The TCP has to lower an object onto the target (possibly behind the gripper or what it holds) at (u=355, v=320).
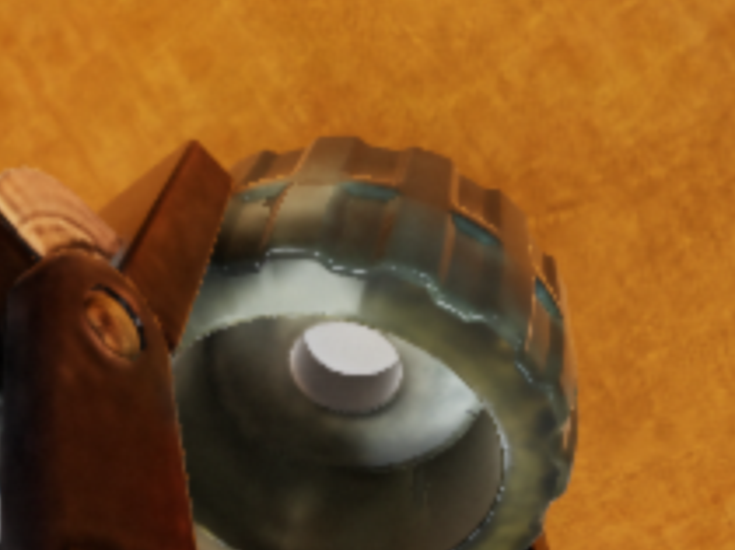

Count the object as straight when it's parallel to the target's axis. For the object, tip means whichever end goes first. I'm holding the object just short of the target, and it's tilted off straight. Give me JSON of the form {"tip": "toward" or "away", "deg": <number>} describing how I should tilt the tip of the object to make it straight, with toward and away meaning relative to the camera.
{"tip": "away", "deg": 4}
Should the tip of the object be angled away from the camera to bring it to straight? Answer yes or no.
yes
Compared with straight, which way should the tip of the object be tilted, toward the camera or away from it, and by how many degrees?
Away from the camera, 4°
